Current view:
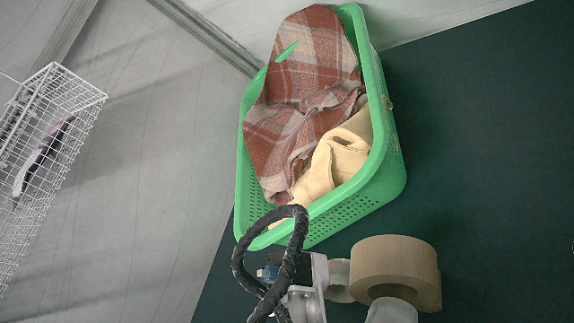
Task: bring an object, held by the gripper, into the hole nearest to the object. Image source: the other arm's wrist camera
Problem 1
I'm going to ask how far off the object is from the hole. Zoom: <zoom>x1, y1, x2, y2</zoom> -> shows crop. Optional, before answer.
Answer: <zoom>380, 223, 480, 323</zoom>
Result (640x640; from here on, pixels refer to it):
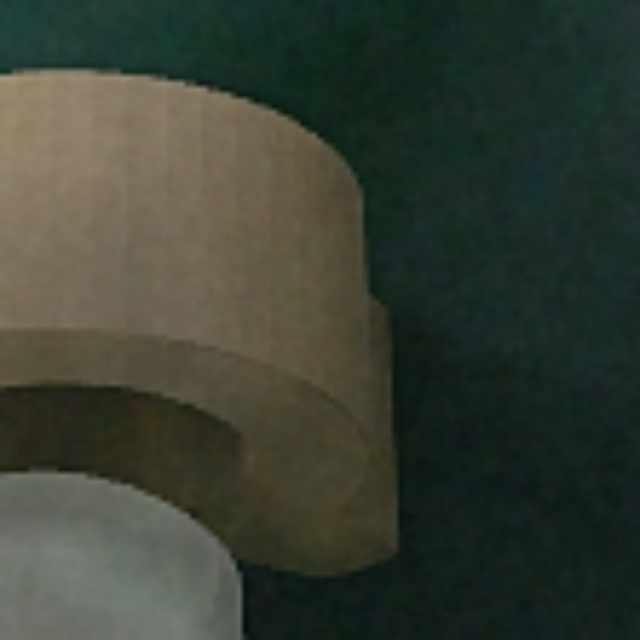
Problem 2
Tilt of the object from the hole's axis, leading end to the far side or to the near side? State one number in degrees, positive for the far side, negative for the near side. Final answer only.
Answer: 11
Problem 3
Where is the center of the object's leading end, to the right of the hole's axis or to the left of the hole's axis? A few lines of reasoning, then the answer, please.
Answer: Leading end at [90, 562], hole at [81, 453]
Gap along the axis ≈ 19.1 mm
Pushed straight in, it lands at [91, 445]
Its miss has a component of 10.4 px right
Scale that way ≈ 6.46 px/mm
Offset = 10.4 / 6.46 = 1.6 mm
Final answer: right
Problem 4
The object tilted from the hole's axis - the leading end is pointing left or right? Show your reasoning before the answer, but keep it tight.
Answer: Leading end at [90, 562]
10 mm back along its center line: [78, 617]
If it were straight, that would be at [90, 625]
The difference has a component of 11.6 px left
At about 6.69 px/mm, that's 11.6 / 6.69 = 1.7 mm
Its rear end leans asin(1.7 / 10) = 10° that way, so its leading end points right
Final answer: right
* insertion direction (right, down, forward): [0.12, -0.81, 0.58]
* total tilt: 15°
